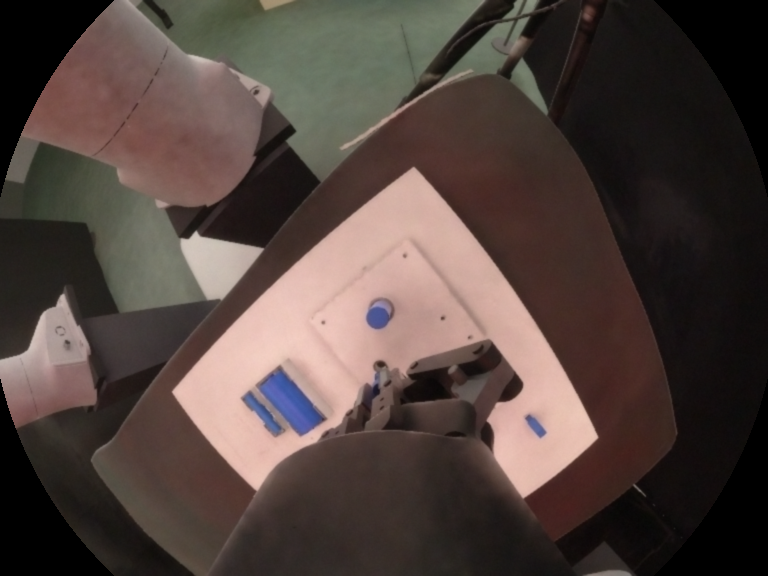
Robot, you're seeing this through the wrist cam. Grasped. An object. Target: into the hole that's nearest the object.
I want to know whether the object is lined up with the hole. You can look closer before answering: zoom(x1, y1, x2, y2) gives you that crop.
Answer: zoom(340, 320, 440, 420)
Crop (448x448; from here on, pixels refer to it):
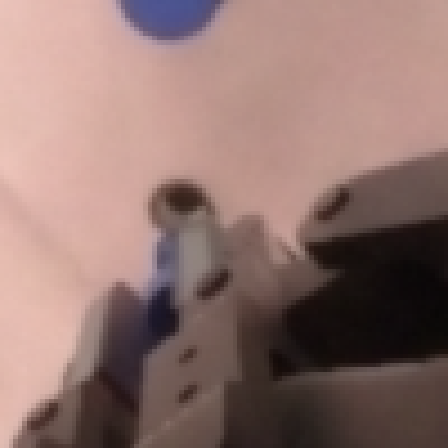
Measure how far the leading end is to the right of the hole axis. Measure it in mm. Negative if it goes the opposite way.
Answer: 0.8
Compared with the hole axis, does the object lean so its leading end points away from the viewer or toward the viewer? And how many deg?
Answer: Unclear from this view: probably between 64.0° toward and 11.0° away. A closer look or another angle would help.
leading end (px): (178, 252)
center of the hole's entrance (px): (181, 209)
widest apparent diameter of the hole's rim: 46 px
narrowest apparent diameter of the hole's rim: 42 px
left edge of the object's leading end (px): (154, 249)
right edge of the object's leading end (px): (201, 255)
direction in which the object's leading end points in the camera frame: [-0.06, -0.04, 1.00]
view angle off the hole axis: 19.6°
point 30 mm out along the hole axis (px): (170, 266)
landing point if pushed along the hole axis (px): (186, 208)
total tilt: 6.5°
